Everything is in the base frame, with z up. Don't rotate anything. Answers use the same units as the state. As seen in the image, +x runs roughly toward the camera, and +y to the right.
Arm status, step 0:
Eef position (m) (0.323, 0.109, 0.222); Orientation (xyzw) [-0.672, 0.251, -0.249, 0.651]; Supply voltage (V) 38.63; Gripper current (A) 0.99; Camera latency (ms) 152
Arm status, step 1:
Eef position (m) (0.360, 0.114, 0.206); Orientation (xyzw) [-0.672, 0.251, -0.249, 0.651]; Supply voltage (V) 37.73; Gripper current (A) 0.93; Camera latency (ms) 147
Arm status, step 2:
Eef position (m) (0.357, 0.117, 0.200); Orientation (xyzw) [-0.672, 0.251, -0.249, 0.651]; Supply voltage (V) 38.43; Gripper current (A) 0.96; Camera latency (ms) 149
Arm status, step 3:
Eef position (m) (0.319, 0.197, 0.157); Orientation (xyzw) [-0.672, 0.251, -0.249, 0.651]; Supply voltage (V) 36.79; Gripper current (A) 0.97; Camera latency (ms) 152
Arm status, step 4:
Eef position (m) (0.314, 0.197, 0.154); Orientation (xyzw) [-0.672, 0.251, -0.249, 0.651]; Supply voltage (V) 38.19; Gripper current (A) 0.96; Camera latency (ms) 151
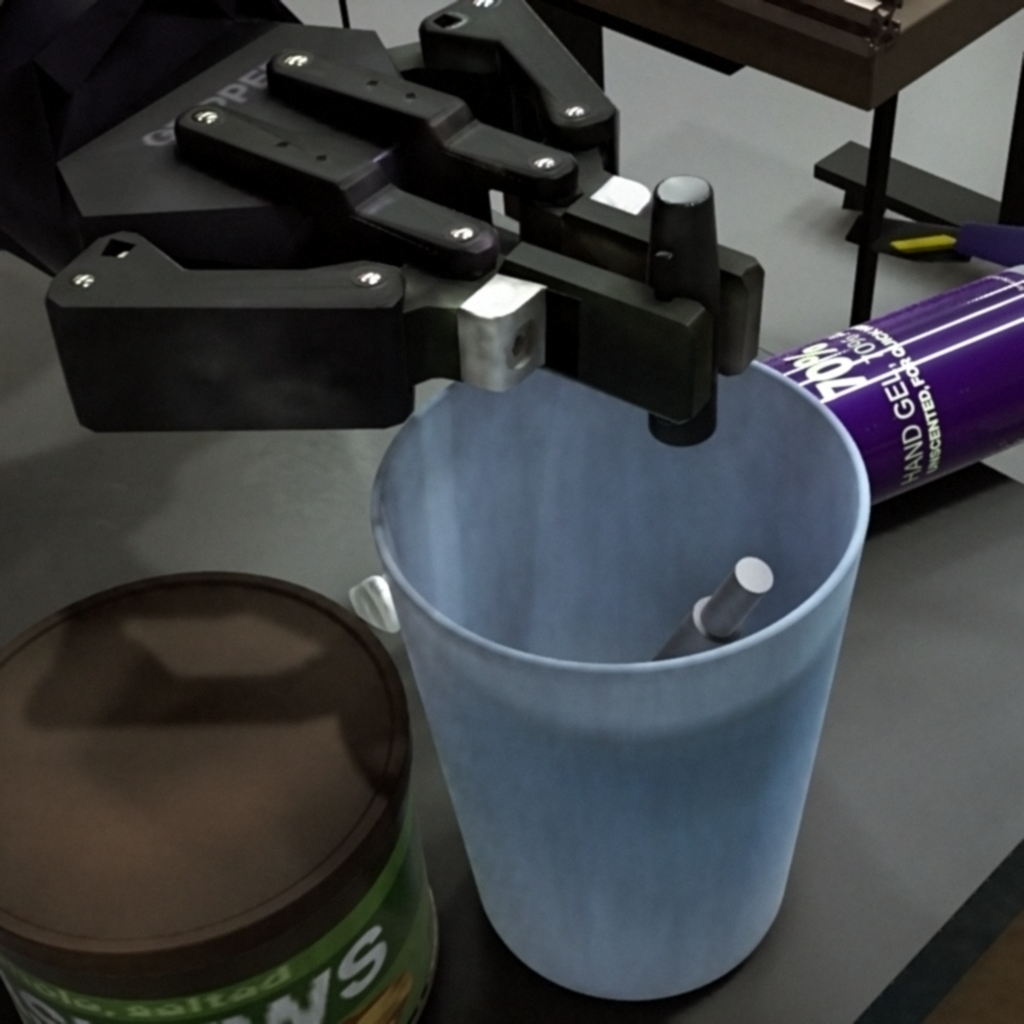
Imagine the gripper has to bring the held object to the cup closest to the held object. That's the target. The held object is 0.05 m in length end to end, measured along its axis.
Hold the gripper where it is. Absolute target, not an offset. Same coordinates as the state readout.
(0.314, 0.197, 0.154)

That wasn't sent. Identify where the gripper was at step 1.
(0.360, 0.114, 0.206)

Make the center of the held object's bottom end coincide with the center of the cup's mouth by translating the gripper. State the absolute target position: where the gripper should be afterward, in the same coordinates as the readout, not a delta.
(0.315, 0.185, 0.143)
